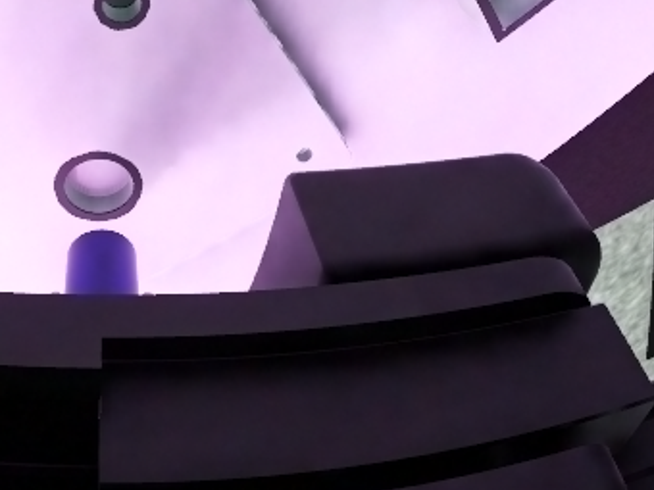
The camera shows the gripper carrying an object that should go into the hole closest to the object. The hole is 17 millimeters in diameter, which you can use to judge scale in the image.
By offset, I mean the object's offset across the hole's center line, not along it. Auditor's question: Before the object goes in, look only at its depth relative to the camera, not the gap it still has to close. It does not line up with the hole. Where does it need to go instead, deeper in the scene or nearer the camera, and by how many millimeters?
Nearer the camera, 3.6 mm

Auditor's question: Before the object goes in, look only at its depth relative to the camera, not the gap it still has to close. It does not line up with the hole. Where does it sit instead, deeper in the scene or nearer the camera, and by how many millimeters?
Deeper in the scene, 3.6 mm

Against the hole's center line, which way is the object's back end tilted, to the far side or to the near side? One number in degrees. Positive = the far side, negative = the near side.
-7

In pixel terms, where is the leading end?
x=101, y=256

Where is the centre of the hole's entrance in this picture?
x=98, y=187

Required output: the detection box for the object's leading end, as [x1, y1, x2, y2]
[66, 228, 136, 283]

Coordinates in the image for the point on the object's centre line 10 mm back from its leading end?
x=101, y=281

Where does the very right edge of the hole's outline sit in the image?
x=133, y=186

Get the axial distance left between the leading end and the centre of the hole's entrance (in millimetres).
22.7 mm
